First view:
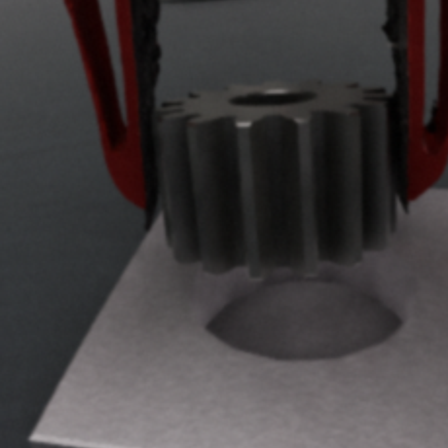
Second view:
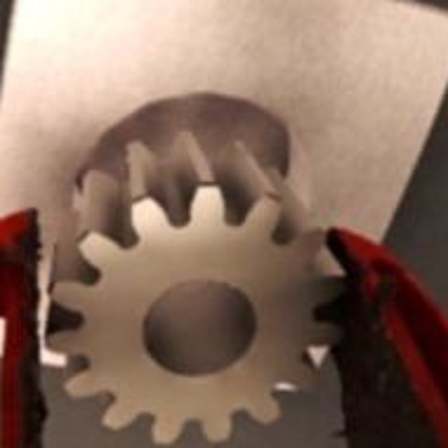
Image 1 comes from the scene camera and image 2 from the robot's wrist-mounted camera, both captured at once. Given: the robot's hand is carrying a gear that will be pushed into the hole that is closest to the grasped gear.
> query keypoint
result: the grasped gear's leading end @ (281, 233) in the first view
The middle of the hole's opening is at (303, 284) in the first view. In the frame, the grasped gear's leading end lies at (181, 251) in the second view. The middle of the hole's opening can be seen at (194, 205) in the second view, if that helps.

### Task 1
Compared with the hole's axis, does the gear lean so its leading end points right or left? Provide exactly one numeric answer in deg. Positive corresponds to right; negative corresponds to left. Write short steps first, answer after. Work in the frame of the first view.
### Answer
Leading end at (281, 233)
20 mm back along its center line: (275, 128)
If it were straight, that would be at (278, 135)
The difference has a component of 3.4 px left
At about 5.79 px/mm, that's 3.4 / 5.79 = 0.6 mm
Its rear end leans asin(0.6 / 20) = 2° that way, so its leading end points right
Final answer: 2

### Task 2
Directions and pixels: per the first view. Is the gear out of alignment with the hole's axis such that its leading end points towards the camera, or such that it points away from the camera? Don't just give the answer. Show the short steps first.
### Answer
Leading end at (281, 233)
20 mm back along its center line: (275, 128)
If it were straight, that would be at (278, 135)
The difference has a component of 8.5 px away from the camera
At about 2.25 px/mm, that's 8.5 / 2.25 = 3.8 mm
Its rear end leans asin(3.8 / 20) = 11° that way, so its leading end points towards the camera
Final answer: towards

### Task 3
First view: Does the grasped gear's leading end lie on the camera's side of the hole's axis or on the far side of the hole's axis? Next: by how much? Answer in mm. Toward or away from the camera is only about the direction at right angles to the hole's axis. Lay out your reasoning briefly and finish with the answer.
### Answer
The first view: leading end at (281, 233), hole at (303, 284)
The second view: leading end at (181, 251), hole at (194, 205)
Let g be the gap along the axis, d the offset away from the first view's camera, and s the offset to the right in the first view
s ≈ -4.0 mm
In the first view it looks 9.7 mm out along the axis: 0.81 g + 0.59 d + 0.01 s = 9.7
In the second view it looks 7.1 mm out along the axis: 0.55 g - 0.8 d + 0.25 s = 7.1
Solving: g = 12.9 mm, d = -1.2 mm
Final answer: 1.2 mm to the camera's side
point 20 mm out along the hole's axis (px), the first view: (302, 196)
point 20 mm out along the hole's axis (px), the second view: (211, 270)
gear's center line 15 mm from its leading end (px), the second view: (191, 293)
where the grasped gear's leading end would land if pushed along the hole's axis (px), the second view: (172, 210)
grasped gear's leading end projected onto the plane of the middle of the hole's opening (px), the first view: (283, 288)

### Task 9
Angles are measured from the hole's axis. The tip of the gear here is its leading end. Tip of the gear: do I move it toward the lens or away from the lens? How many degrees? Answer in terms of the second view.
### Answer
Toward the lens, 11°

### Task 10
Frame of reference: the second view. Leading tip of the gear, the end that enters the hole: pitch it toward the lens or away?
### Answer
Toward the lens
